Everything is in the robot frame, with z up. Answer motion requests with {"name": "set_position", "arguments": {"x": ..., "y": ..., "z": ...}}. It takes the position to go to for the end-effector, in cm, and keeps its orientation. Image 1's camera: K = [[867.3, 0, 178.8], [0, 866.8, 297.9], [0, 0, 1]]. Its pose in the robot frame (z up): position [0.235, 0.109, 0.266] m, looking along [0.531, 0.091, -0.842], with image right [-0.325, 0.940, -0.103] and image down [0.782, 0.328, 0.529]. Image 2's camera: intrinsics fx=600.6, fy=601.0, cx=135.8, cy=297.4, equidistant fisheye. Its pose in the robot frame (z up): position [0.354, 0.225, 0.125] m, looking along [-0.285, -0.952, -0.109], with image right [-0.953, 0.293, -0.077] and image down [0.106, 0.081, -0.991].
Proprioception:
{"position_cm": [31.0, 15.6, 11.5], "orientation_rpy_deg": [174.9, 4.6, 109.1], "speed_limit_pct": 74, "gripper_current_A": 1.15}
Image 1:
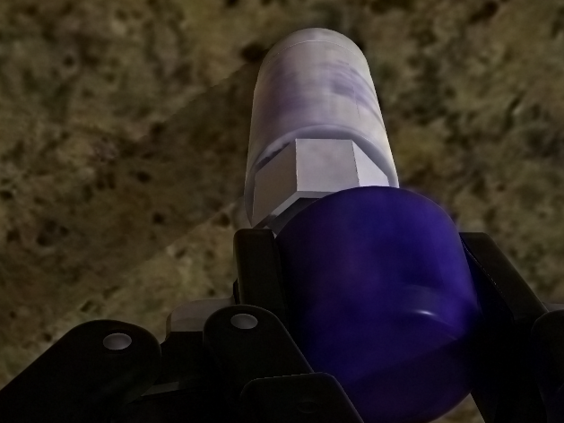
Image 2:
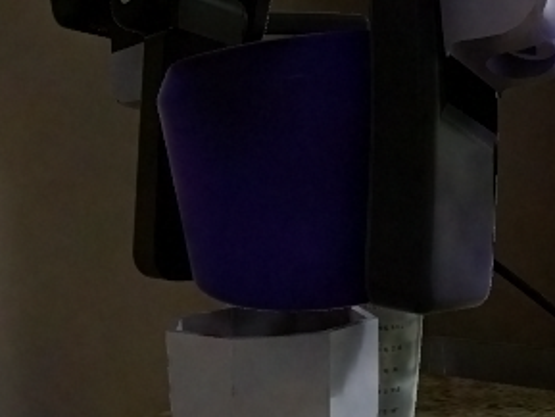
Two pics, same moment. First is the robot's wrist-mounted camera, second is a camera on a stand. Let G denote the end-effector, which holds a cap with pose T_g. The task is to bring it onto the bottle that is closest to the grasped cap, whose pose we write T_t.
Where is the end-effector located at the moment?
[31.0, 15.6, 11.5]
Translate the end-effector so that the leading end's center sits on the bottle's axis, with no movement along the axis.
{"name": "set_position", "arguments": {"x": 31.6, "y": 15.1, "z": 11.5}}
